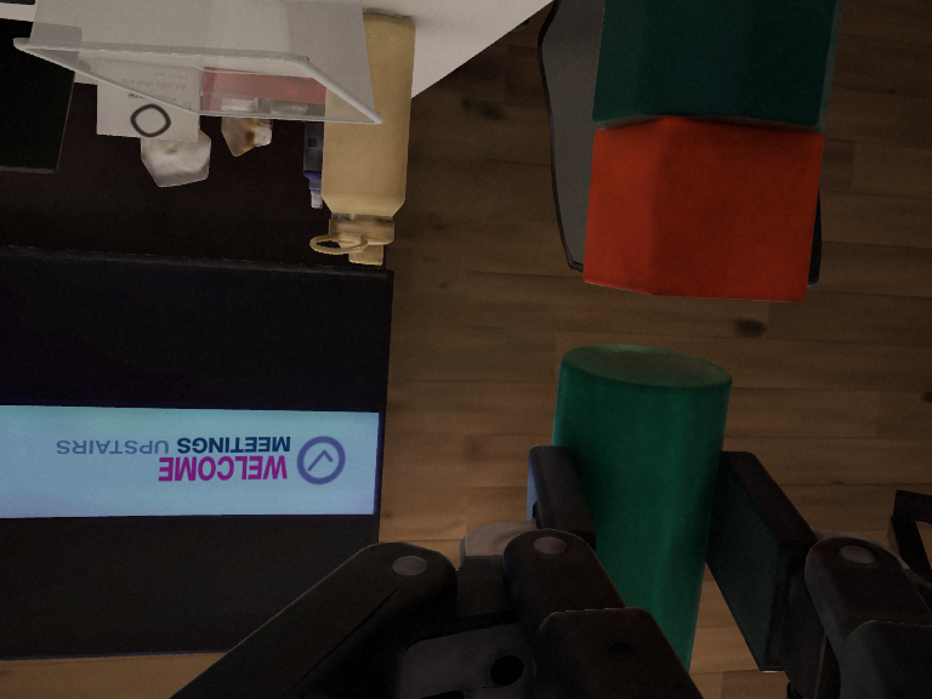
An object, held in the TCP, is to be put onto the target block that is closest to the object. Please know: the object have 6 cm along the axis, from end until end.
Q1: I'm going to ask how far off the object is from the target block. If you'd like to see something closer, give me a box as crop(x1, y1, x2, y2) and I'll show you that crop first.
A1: crop(390, 170, 900, 680)
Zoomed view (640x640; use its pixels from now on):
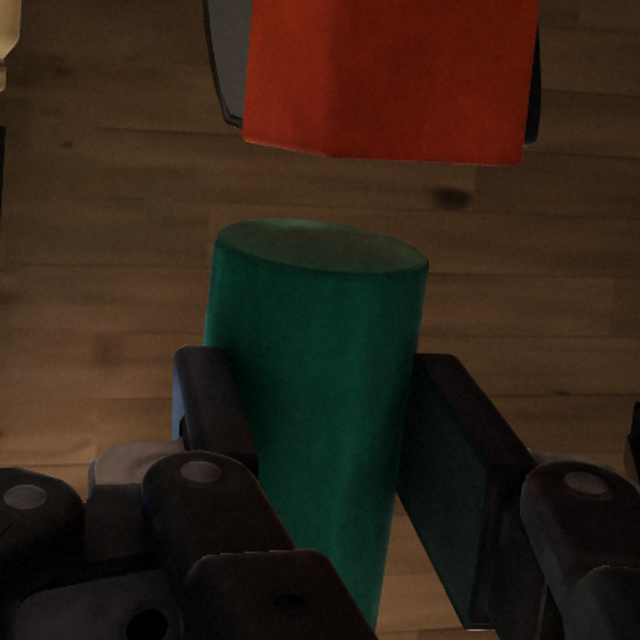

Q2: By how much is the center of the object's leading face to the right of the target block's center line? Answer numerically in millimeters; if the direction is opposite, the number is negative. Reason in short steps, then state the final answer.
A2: Leading end at (320, 243), target block at (372, 154)
Gap along the axis ≈ 13.1 mm
Pushed straight on, it lands at (329, 152)
Its miss has a component of 44.0 px to the left
Scale that way ≈ 7.12 px/mm
Offset = 44.0 / 7.12 = 6.2 mm
Final answer: -6.2

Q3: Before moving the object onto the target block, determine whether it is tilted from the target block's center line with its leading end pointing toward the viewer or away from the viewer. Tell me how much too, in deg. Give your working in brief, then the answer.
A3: Leading end at (320, 243)
30 mm back along its center line: (297, 435)
If it were straight, that would be at (302, 444)
The difference has a component of 7.2 px away from the viewer
At about 1.95 px/mm, that's 7.2 / 1.95 = 3.7 mm
Its back end leans asin(3.7 / 30) = 7° that way, so its leading end points toward the viewer
Final answer: 7 deg toward

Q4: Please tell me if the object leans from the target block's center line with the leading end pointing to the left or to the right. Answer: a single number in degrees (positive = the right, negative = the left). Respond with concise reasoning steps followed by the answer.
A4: Leading end at (320, 243)
30 mm back along its center line: (297, 435)
If it were straight, that would be at (302, 444)
The difference has a component of 6.5 px to the left
At about 6.84 px/mm, that's 6.5 / 6.84 = 1.0 mm
Its back end leans asin(1.0 / 30) = 2° that way, so its leading end points to the right
Final answer: +2

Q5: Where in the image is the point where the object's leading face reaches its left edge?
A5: (214, 229)

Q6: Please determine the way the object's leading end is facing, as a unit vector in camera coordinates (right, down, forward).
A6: [0.07, -0.97, -0.25]

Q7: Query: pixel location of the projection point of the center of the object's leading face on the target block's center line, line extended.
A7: (364, 244)

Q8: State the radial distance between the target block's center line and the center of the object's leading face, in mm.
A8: 7.1
